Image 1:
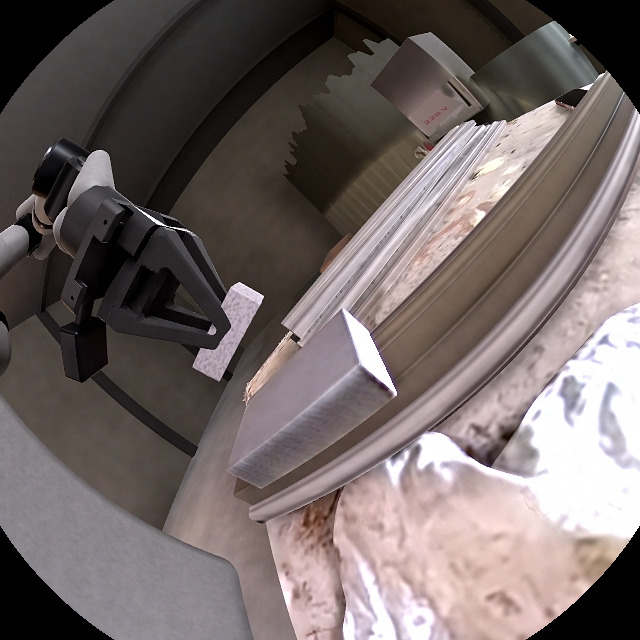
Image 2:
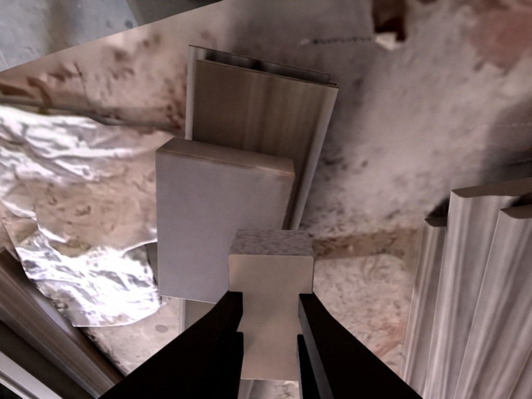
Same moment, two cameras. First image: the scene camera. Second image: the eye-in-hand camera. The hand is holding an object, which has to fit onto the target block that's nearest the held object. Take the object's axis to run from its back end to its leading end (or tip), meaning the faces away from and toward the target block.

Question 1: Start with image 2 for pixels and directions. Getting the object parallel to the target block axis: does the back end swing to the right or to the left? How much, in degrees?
Right, 2°
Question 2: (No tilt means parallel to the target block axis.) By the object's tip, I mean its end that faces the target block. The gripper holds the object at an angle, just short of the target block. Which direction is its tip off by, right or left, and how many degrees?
Right, 2 degrees
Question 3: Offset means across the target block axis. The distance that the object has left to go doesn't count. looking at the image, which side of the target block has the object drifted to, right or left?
right
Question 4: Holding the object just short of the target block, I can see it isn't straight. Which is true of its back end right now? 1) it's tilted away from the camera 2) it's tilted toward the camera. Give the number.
2
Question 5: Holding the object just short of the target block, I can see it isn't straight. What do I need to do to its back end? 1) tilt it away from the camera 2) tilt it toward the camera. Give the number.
1
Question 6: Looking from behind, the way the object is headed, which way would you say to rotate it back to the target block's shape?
Clockwise.
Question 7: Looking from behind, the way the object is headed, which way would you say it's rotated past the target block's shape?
Counterclockwise.
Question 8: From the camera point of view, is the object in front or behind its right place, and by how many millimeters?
In front, 8.7 mm
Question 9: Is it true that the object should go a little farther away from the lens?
Yes
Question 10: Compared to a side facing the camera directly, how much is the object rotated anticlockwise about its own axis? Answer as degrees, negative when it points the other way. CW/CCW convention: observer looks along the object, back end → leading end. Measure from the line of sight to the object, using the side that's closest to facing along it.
1
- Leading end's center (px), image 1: [241, 337]
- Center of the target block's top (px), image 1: [284, 387]
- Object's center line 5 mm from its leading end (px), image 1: [235, 334]
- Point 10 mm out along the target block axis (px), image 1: [270, 377]
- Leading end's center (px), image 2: [271, 289]
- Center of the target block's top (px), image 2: [216, 245]
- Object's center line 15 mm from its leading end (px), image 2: [270, 313]
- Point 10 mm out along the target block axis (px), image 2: [212, 256]
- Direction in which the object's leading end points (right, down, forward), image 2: [0.04, -0.30, 0.95]
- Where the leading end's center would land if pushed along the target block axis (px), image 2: [272, 242]
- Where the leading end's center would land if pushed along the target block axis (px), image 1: [281, 368]
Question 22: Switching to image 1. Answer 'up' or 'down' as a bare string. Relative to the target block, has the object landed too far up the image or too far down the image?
up
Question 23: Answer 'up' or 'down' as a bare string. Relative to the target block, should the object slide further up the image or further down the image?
down
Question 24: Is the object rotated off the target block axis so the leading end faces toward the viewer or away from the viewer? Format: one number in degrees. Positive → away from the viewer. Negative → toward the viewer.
-4
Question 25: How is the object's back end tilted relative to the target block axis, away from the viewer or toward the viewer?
Away
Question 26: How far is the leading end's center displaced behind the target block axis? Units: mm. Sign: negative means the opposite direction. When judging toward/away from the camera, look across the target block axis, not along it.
30.9
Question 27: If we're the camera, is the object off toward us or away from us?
away from us
